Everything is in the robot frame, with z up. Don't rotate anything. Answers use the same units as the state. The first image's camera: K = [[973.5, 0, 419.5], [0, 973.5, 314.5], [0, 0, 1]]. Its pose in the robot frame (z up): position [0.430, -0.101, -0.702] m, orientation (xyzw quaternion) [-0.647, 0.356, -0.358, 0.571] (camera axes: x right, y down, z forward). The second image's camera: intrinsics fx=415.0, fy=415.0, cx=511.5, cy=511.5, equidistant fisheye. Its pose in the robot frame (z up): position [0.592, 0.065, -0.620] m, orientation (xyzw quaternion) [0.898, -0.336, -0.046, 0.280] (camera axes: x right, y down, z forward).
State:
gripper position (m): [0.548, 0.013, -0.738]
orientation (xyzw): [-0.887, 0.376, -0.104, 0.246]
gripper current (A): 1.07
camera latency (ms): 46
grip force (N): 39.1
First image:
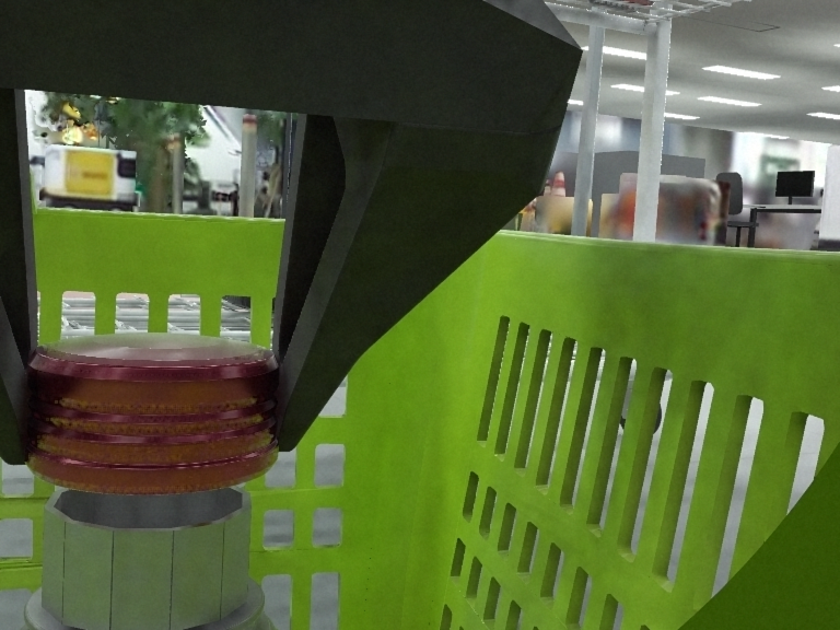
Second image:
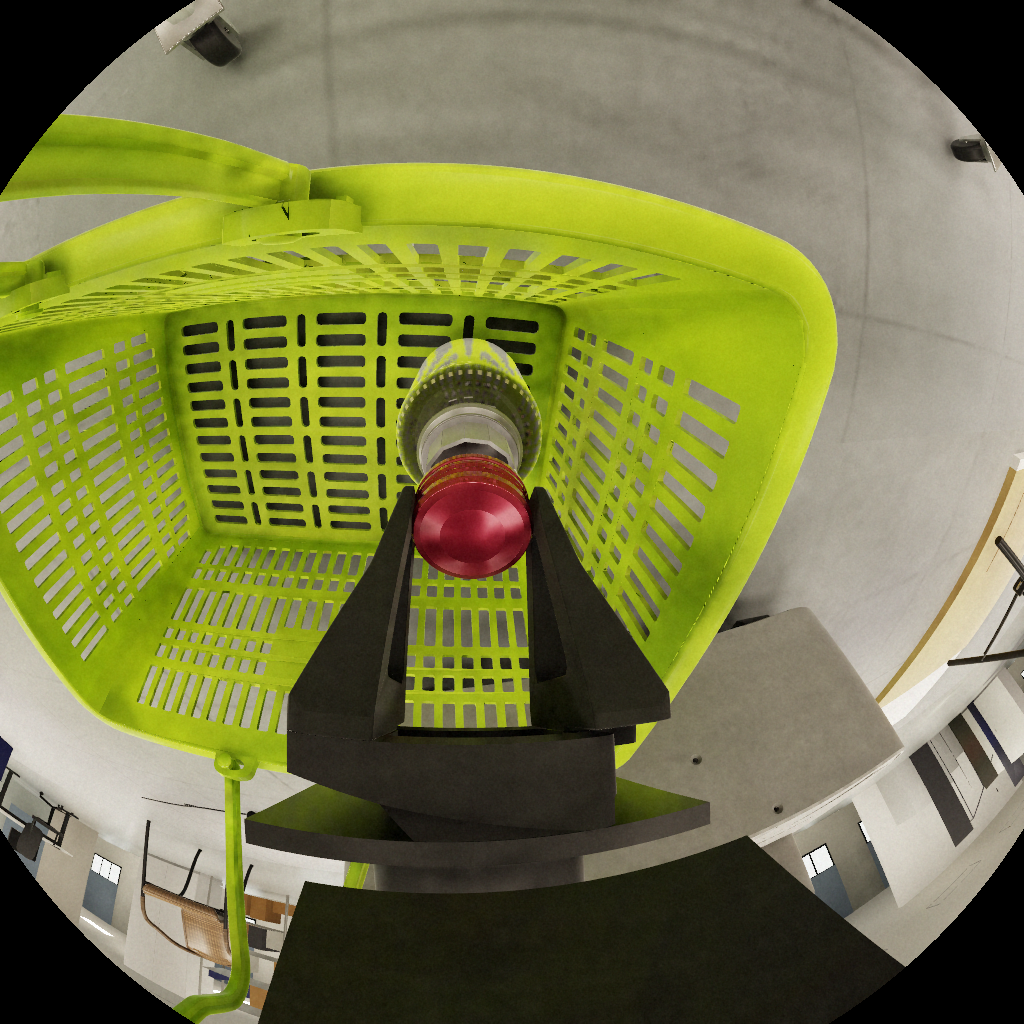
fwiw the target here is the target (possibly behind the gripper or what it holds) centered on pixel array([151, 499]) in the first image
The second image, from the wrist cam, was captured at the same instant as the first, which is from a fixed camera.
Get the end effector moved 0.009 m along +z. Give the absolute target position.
[0.548, 0.013, -0.729]
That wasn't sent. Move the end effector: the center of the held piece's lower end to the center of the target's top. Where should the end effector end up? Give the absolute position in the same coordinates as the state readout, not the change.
[0.551, 0.016, -0.745]
